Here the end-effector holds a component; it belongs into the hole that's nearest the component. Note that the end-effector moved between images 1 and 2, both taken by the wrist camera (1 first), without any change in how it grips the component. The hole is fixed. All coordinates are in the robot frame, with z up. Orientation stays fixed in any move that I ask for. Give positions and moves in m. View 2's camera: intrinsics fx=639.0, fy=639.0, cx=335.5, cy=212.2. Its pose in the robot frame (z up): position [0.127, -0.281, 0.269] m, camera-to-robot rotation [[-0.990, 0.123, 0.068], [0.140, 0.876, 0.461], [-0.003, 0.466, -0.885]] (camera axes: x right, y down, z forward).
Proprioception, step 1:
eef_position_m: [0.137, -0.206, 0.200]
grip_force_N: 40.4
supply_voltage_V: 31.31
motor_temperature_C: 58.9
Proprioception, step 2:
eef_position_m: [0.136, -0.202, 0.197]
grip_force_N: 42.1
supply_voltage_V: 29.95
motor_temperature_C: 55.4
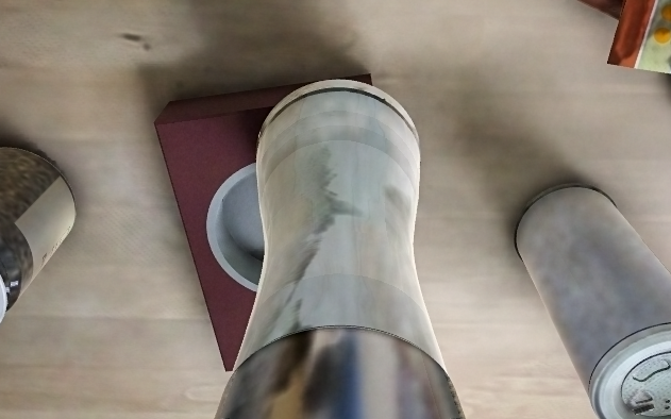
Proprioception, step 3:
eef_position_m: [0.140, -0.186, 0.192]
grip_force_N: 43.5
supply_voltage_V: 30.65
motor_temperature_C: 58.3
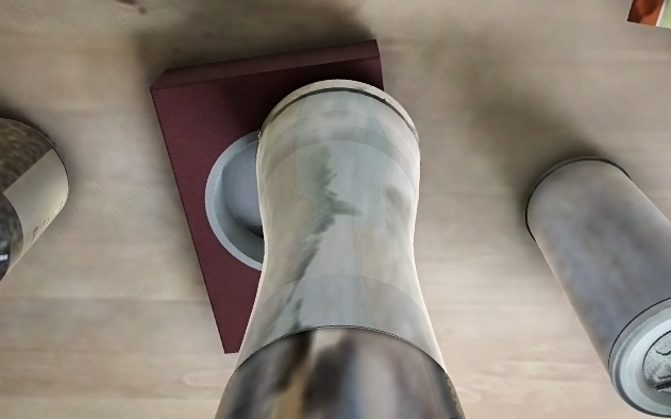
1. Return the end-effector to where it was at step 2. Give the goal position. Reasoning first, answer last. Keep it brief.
Now at [0.140, -0.186, 0.192]
Move by [-0.004, -0.016, 0.005]
x: 0.140 - 0.004 = 0.136
y: -0.186 - 0.016 = -0.202
z: 0.192 + 0.005 = 0.197
Final answer: [0.136, -0.202, 0.197]
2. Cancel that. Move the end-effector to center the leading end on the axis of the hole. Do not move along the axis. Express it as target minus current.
[0.024, 0.024, 0.000]
